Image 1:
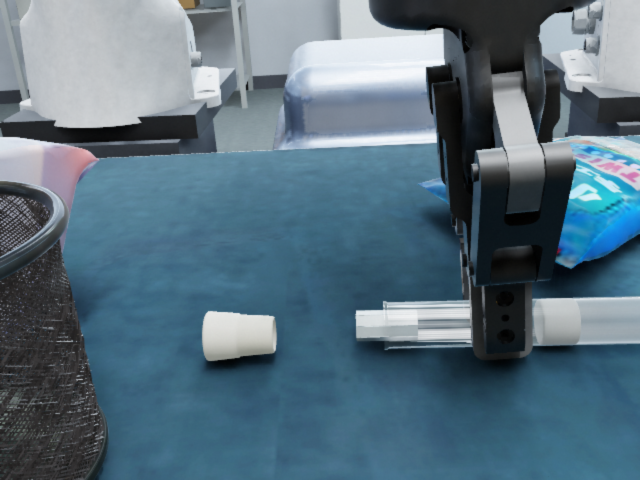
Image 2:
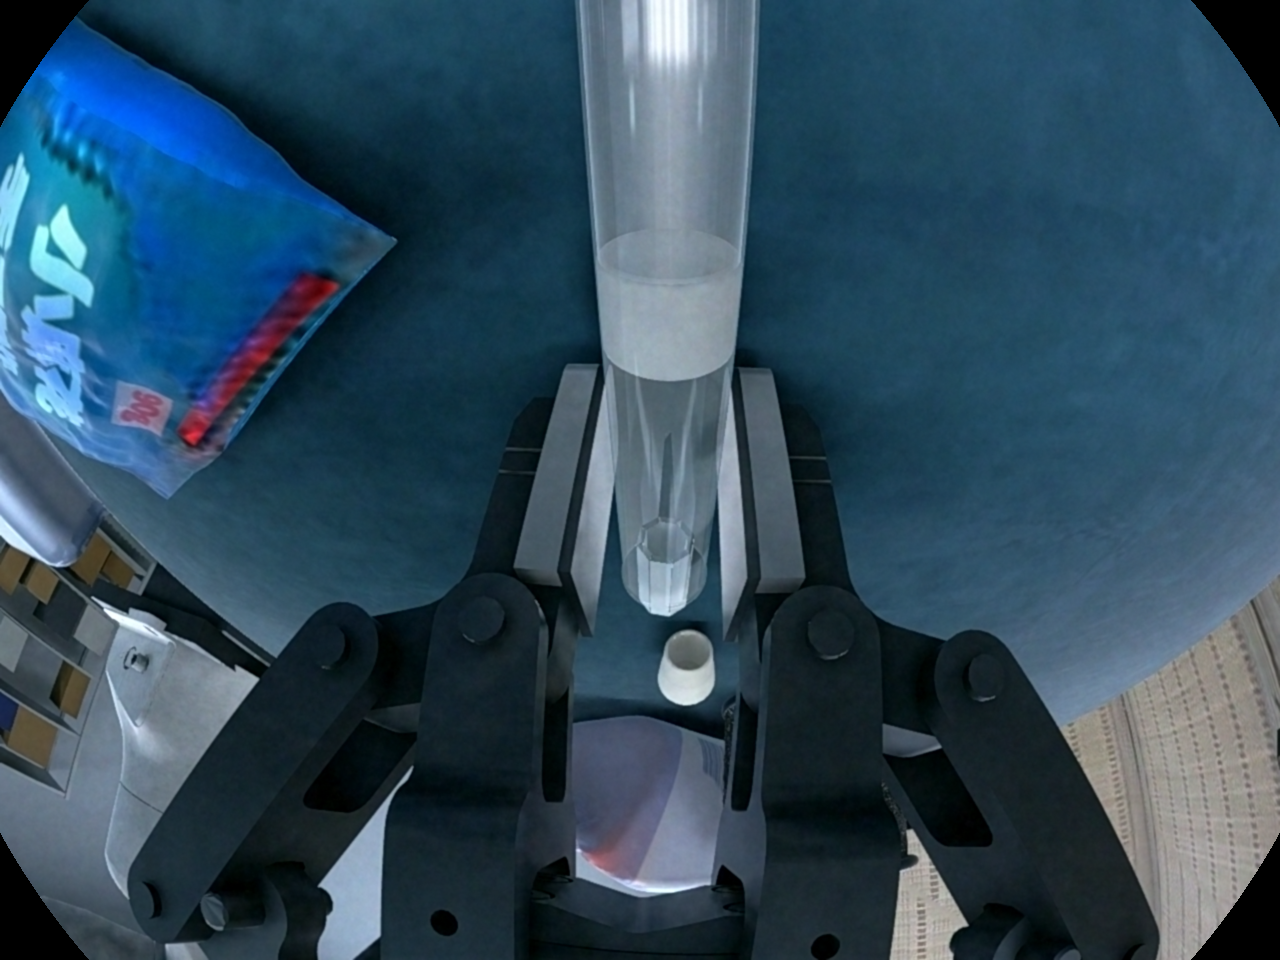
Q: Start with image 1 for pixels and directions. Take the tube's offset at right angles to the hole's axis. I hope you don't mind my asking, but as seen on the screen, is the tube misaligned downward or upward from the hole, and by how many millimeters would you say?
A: Upward, 3 mm

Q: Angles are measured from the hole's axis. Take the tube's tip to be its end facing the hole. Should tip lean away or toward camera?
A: toward

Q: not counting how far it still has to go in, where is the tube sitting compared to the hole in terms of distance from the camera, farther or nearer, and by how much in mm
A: farther, 7 mm

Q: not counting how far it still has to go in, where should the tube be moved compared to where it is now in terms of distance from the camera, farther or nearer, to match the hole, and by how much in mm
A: nearer, 7 mm

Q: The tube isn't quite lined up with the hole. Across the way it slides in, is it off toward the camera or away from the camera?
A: away
